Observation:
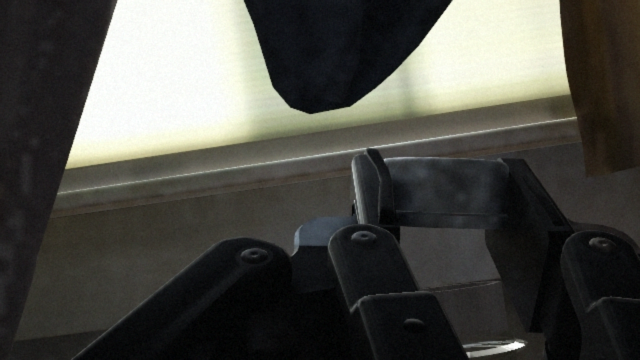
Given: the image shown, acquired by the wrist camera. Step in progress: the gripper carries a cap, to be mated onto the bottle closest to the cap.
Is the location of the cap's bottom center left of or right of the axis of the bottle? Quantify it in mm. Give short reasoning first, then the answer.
Bottom at (440, 225), bottle at (447, 287)
Gap along the axis ≈ 13.5 mm
Pushed straight on, it lands at (449, 288)
Its miss has a component of 2.1 px right
Scale that way ≈ 4.66 px/mm
Offset = 2.1 / 4.66 = 0.5 mm
Final answer: right, 0.5 mm

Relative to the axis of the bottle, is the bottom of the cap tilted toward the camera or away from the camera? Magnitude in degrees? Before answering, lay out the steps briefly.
If it were straight, the cap would be seen about 92° from end-on
It's seen about 88° from end-on
Its tail end leans 92 - 88 = 4° toward the camera, so its bottom points away from the camera
Final answer: away, 4 degrees

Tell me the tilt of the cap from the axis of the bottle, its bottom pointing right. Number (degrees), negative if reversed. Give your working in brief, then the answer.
Bottom at (440, 225)
10 mm back along its center line: (441, 179)
If it were straight, that would be at (434, 180)
The difference has a component of 7.8 px right
At about 4.64 px/mm, that's 7.8 / 4.64 = 1.7 mm
Its tail end leans asin(1.7 / 10) = 10° that way, so its bottom points left
Final answer: -10

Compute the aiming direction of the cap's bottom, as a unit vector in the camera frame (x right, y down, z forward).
[-0.03, 1.00, -0.02]

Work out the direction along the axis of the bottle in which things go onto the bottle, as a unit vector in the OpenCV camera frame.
[0.12, 0.99, -0.11]

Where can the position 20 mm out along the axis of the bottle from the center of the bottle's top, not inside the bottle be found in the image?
(434, 197)

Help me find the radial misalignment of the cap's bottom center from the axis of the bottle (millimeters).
2.6 mm
